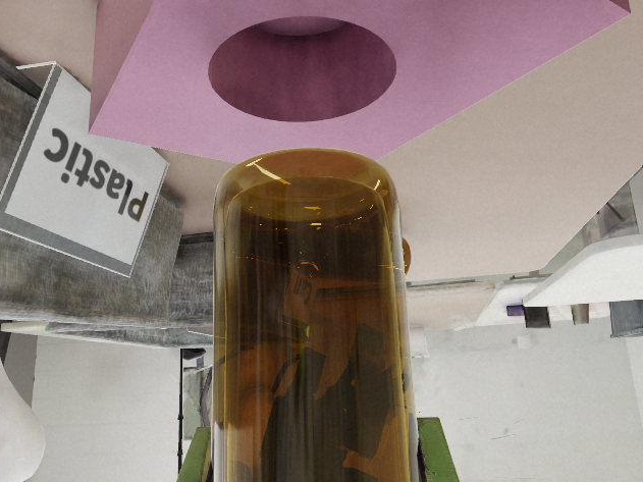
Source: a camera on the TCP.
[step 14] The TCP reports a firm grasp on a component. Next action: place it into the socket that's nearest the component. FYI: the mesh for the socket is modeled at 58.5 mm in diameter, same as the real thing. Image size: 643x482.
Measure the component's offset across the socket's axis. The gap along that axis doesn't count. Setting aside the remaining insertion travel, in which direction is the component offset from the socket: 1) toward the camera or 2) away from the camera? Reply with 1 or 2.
1
